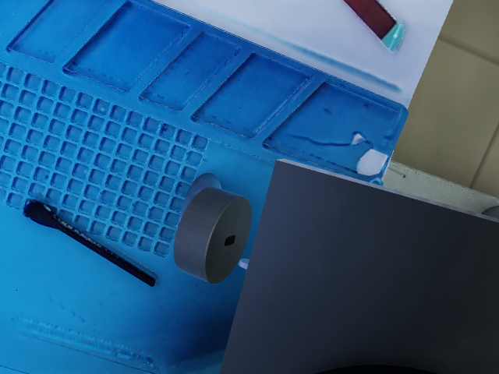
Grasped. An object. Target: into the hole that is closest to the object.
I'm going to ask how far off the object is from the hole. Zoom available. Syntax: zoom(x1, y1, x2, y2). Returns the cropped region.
zoom(150, 180, 250, 280)
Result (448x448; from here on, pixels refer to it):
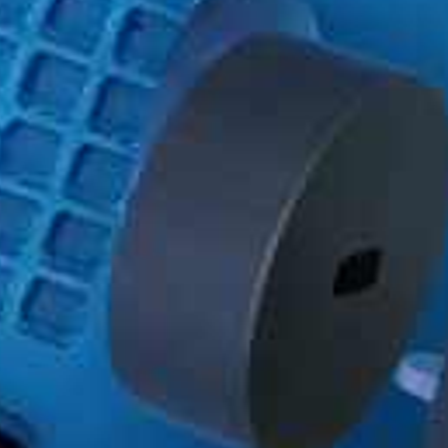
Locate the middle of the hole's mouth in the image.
(357, 272)
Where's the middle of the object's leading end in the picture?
(405, 365)
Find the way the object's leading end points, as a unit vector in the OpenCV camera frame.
[-0.89, -0.28, 0.37]
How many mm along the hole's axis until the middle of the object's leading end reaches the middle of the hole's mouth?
11 mm
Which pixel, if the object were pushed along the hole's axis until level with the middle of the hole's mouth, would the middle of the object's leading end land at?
(300, 323)
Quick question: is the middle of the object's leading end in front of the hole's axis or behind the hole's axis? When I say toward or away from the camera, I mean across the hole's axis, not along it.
In front
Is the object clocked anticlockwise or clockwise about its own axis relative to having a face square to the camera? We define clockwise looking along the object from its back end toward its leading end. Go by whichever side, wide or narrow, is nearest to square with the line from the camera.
Anticlockwise
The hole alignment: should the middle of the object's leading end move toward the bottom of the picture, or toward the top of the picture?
Up
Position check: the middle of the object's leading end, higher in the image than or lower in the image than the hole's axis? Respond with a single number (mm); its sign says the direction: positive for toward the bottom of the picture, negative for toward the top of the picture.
6
